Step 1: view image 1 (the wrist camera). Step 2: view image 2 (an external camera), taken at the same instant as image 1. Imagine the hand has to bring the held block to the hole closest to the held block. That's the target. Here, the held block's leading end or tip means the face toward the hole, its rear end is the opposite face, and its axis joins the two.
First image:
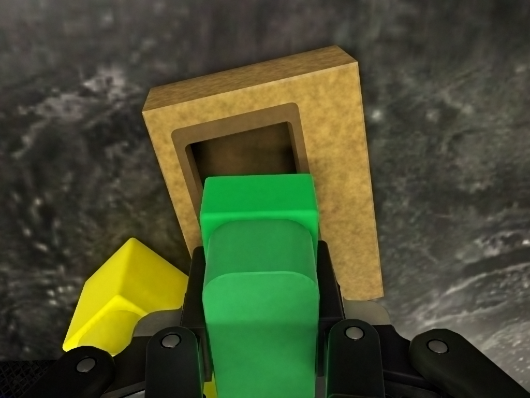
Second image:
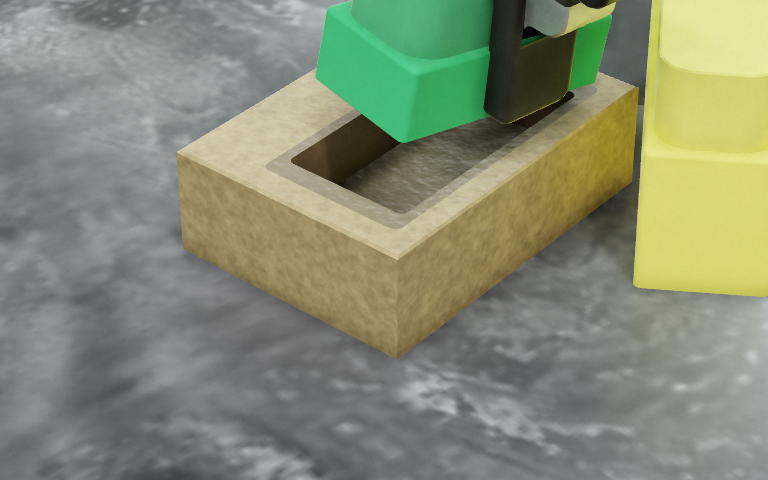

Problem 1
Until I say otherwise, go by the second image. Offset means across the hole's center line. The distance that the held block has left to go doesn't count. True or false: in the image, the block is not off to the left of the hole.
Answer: True

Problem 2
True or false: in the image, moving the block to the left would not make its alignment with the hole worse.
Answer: True

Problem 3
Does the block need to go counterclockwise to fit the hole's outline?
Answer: Yes

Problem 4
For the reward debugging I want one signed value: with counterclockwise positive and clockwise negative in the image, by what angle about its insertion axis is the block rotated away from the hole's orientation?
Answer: -9°

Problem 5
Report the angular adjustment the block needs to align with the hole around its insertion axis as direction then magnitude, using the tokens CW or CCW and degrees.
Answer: CCW 9

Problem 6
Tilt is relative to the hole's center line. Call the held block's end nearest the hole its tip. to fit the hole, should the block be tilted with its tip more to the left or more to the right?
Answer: right

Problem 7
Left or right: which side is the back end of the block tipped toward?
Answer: Right

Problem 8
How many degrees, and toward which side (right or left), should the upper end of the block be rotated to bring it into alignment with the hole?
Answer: 10° to the left

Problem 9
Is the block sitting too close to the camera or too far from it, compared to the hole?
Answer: Too far

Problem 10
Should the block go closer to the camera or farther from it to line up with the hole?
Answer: Closer

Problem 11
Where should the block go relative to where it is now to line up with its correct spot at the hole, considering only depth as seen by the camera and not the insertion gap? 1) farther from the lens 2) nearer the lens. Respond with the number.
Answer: 2
